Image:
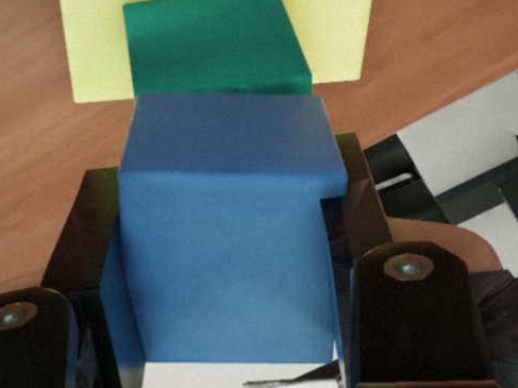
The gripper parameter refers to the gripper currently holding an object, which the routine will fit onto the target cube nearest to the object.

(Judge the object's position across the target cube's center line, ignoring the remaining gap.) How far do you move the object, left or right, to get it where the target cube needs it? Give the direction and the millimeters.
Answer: 1.4 mm right

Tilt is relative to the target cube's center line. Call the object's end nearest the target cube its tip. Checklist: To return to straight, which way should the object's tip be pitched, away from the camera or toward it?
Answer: The tip should be pitched 19° toward the camera.

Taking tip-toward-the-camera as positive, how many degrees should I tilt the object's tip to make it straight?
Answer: 19 degrees

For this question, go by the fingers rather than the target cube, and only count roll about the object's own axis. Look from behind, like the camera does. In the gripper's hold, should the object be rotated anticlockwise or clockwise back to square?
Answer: It should be rotated anticlockwise by 9 degrees.

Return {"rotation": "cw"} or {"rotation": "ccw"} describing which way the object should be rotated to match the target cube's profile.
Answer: {"rotation": "ccw"}

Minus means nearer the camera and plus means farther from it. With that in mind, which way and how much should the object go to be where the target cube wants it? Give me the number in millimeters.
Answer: +2.3 mm

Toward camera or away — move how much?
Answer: 2.3 mm away from the camera.

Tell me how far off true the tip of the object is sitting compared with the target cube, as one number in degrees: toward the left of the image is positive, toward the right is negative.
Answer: -5°

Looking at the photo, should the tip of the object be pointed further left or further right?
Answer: It should be pointed further left.
